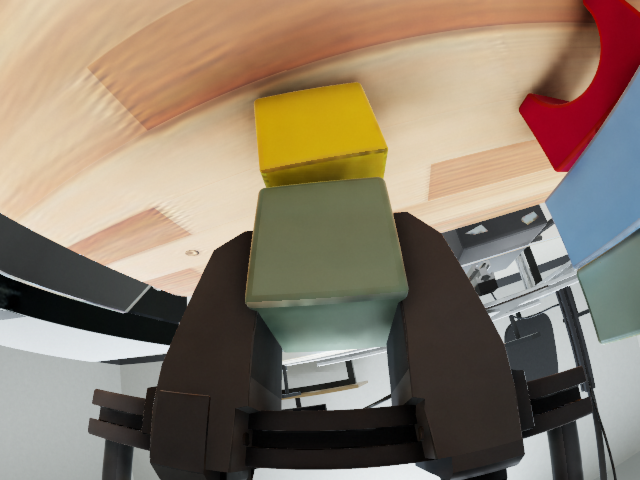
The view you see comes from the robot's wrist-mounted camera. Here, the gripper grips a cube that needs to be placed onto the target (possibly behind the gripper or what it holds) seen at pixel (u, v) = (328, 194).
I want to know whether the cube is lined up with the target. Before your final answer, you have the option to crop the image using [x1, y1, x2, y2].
[160, 60, 490, 390]
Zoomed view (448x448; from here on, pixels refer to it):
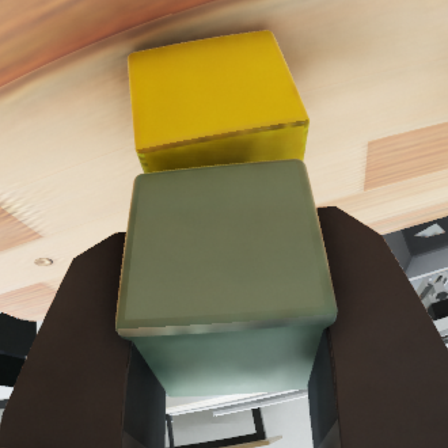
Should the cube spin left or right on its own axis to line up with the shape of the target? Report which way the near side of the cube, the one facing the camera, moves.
right
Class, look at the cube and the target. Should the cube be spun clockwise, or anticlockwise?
clockwise
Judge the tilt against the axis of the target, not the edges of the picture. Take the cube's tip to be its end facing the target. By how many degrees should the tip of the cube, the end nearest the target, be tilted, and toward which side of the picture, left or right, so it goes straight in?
7° to the left
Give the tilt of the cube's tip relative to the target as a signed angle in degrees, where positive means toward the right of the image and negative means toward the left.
+7°
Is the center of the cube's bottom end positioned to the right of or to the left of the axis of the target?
left
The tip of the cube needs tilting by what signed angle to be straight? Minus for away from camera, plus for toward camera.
+13°
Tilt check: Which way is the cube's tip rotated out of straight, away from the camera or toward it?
The tip is rotated 13° away from the camera.
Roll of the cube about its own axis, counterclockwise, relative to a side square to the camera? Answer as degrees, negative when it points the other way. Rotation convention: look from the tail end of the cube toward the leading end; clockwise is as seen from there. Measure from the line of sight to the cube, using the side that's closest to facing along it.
+4
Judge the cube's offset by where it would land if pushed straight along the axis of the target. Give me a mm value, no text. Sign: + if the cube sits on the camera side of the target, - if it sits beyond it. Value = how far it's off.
-2.5
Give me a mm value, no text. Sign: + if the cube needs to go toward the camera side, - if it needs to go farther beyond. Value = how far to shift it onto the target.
2.5
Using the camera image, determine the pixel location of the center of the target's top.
(228, 182)
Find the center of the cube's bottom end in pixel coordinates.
(226, 219)
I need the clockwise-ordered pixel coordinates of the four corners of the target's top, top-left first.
(133, 151), (314, 119), (297, 207), (164, 232)
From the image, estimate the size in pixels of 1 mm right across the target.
5.3
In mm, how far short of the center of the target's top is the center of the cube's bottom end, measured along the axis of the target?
6.3 mm
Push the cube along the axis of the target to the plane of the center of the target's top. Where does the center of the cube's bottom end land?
(220, 191)
